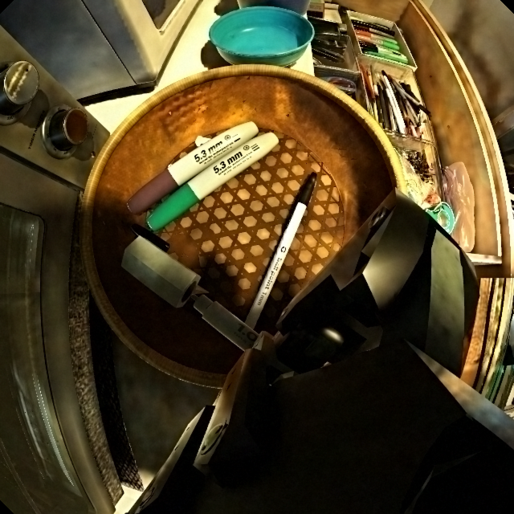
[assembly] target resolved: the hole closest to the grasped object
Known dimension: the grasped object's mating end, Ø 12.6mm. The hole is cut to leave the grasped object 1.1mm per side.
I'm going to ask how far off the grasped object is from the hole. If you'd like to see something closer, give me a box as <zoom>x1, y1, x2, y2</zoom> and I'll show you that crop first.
<zoom>120, 250, 240, 370</zoom>
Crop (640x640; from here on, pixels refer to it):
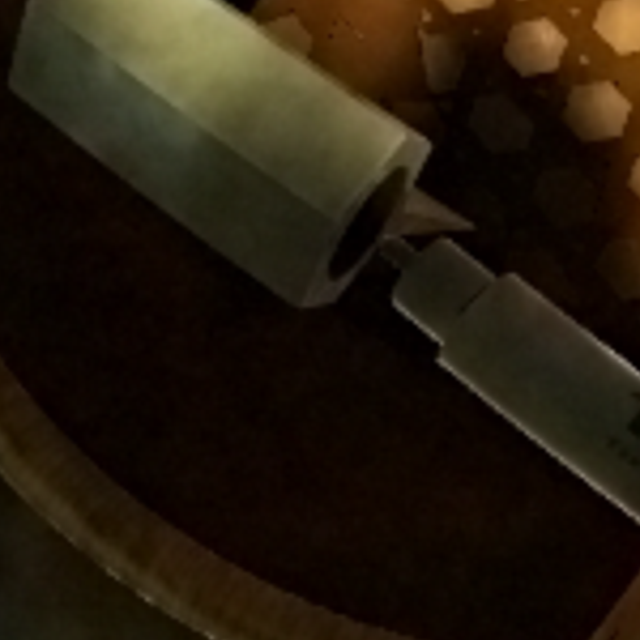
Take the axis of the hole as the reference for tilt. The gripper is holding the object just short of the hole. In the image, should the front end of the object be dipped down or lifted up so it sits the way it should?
down
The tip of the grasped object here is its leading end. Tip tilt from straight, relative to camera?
7.6° away from the camera.
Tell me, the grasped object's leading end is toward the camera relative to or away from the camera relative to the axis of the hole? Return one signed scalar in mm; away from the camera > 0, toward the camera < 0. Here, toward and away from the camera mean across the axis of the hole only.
2
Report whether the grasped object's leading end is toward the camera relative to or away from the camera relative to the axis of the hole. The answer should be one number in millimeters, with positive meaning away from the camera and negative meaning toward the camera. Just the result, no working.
2
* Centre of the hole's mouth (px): x=368, y=224
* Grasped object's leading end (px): x=384, y=240
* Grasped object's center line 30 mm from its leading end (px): x=598, y=420
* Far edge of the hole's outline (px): x=380, y=232
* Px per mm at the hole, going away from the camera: 2.1
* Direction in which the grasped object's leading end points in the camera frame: [-0.79, -0.58, 0.22]
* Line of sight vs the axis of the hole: 77.1 degrees
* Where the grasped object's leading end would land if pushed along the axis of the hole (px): x=369, y=230
